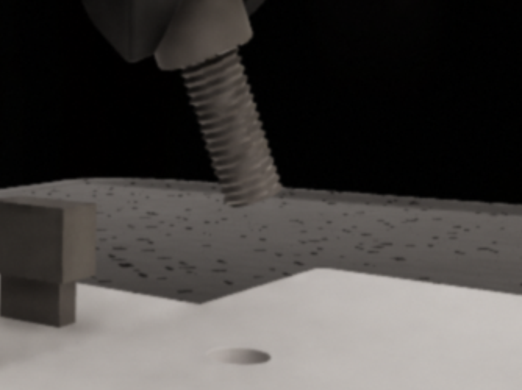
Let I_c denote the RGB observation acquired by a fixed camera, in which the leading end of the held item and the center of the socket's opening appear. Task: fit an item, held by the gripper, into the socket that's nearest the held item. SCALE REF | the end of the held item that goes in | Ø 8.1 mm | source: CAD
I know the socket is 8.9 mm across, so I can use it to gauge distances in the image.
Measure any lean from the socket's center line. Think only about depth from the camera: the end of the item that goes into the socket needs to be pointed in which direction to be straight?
Toward the camera

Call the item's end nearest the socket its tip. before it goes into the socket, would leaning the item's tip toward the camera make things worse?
no

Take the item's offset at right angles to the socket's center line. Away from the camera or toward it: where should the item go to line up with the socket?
Away from it

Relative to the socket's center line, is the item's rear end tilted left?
yes

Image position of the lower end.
(253, 195)

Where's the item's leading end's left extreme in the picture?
(224, 204)

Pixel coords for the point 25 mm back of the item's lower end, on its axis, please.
(194, 17)

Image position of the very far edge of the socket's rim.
(239, 346)

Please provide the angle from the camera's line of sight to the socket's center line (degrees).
75°

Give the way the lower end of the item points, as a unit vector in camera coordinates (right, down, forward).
[0.34, 0.88, 0.33]

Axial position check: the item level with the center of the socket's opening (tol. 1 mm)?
no

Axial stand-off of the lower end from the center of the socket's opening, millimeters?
23.1 mm

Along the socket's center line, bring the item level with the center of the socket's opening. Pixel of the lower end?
(244, 357)

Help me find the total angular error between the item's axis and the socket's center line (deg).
23°
